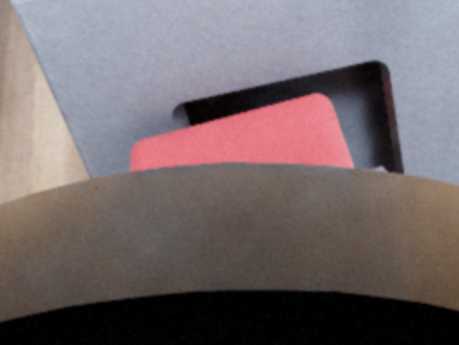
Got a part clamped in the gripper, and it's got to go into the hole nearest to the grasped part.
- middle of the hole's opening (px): x=296, y=167
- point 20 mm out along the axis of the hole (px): x=306, y=230
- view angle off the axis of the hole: 39°
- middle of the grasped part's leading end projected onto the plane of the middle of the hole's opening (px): x=249, y=180
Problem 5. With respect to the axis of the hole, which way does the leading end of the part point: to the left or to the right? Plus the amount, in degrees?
left, 3°
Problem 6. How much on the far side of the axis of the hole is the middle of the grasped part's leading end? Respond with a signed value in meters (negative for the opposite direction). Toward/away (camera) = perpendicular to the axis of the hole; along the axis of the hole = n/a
+0.0021
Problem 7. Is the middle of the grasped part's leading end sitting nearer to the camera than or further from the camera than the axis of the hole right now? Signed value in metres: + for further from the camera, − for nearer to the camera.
+0.0021
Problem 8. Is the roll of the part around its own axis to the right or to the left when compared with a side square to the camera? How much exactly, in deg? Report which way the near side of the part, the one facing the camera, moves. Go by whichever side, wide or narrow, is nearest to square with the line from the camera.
left, 7°
